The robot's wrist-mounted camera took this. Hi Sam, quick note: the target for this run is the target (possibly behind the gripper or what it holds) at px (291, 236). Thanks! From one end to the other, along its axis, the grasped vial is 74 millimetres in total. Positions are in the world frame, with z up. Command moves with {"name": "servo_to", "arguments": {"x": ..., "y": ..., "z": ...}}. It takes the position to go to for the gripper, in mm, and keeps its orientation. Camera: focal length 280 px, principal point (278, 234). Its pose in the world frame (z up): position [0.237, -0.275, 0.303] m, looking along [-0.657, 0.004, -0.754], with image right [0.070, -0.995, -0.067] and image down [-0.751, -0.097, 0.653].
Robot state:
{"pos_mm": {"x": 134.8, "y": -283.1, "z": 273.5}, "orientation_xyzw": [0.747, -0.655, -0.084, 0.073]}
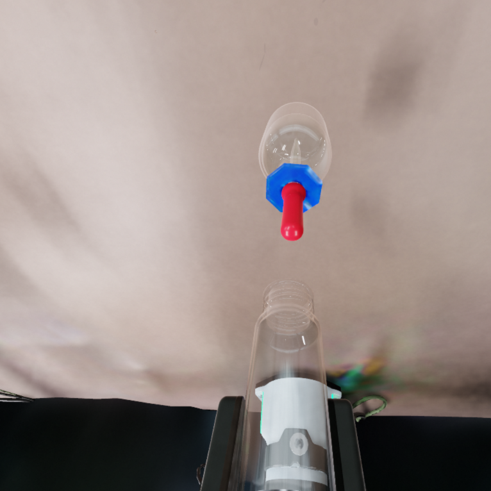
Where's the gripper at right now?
{"x": 134.8, "y": -283.1, "z": 273.5}

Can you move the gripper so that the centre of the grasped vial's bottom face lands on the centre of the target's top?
{"name": "servo_to", "arguments": {"x": 141.0, "y": -282.9, "z": 239.1}}

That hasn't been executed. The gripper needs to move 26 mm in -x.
{"name": "servo_to", "arguments": {"x": 108.8, "y": -283.1, "z": 273.5}}
